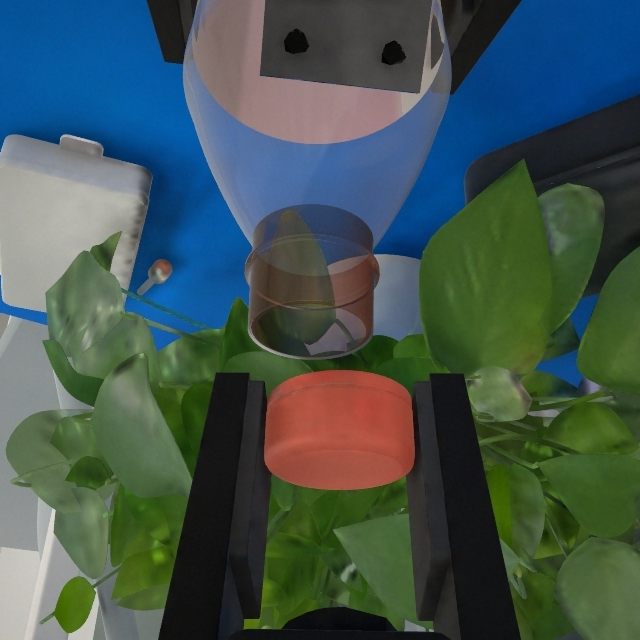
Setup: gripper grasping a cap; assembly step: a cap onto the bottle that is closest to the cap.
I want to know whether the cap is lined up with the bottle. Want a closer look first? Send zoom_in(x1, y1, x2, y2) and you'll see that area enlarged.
zoom_in(220, 240, 490, 510)
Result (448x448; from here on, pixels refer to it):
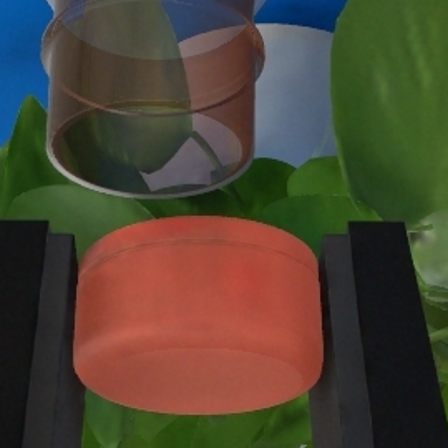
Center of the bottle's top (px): (150, 153)
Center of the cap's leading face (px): (198, 266)
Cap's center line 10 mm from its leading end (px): (198, 343)
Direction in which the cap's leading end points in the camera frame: [0.01, -0.86, 0.51]
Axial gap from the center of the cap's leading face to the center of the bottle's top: 10.4 mm
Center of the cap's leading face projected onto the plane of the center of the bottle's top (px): (198, 192)
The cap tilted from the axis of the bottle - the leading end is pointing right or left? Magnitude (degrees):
Left, 1°
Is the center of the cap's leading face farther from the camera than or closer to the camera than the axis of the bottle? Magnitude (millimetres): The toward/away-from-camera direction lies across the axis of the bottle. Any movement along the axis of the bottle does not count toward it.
Farther, 10.1 mm
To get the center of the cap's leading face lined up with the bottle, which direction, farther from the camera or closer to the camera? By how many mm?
Closer, 10.1 mm
